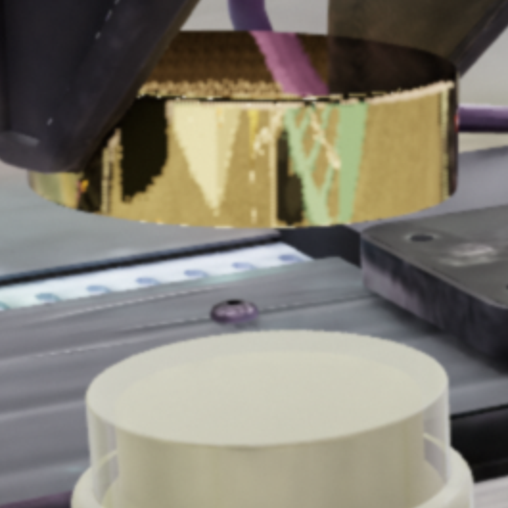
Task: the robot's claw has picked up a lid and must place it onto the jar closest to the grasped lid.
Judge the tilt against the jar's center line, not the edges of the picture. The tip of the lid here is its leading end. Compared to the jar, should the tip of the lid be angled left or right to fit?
Right.

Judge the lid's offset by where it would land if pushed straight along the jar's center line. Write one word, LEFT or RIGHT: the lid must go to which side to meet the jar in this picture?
RIGHT

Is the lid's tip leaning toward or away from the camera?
It's leaning toward the camera.

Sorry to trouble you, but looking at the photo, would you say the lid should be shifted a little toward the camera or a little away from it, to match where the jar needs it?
toward
